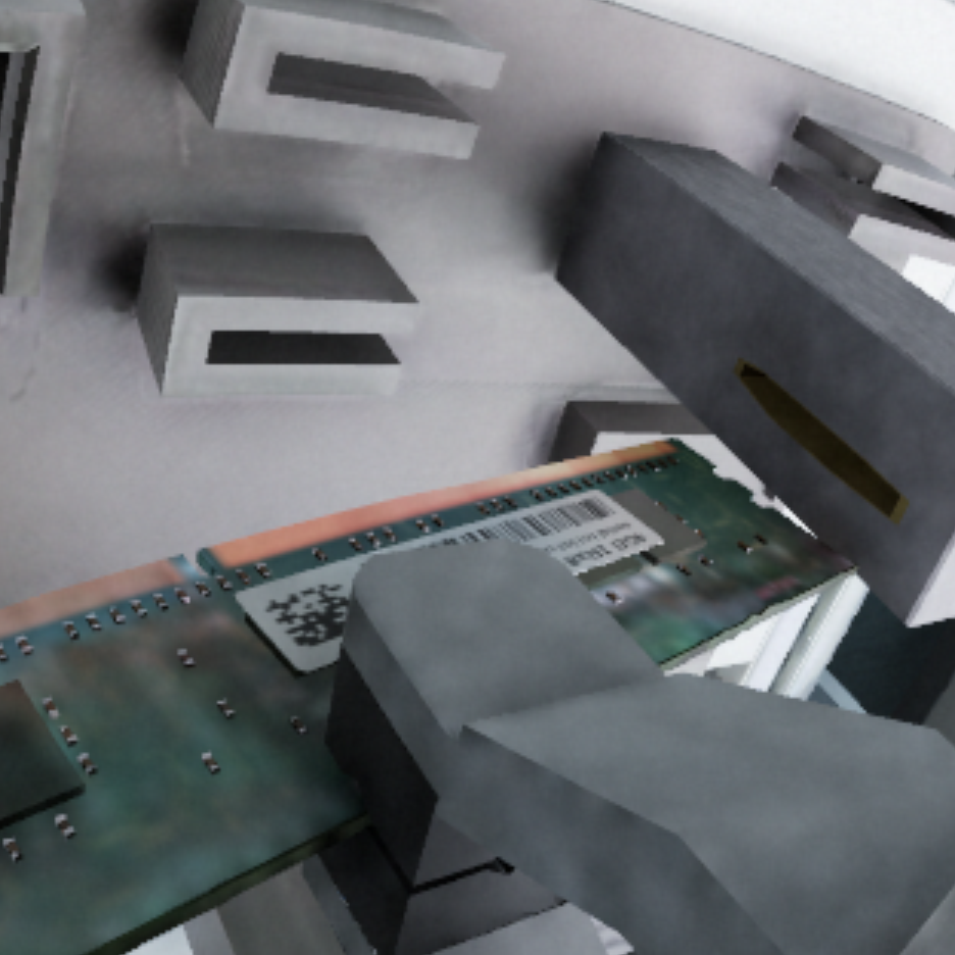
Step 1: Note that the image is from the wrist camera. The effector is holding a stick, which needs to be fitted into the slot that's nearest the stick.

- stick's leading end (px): [761, 502]

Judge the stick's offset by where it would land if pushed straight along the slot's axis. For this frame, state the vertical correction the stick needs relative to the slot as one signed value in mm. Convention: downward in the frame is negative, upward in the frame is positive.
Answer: +8.4 mm
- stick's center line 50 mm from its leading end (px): [482, 599]

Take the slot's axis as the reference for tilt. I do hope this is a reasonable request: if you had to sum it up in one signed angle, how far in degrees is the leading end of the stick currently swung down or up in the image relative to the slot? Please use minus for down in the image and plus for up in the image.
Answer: +6°

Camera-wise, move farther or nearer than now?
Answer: Nearer

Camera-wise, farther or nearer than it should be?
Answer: Farther
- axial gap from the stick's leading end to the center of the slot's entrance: 5.5 mm
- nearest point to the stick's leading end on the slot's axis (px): [781, 436]
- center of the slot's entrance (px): [812, 435]
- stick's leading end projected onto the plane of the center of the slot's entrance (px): [792, 500]

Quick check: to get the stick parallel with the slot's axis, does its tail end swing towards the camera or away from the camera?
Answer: away

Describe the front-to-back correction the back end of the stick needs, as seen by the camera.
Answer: Leaning away from the camera
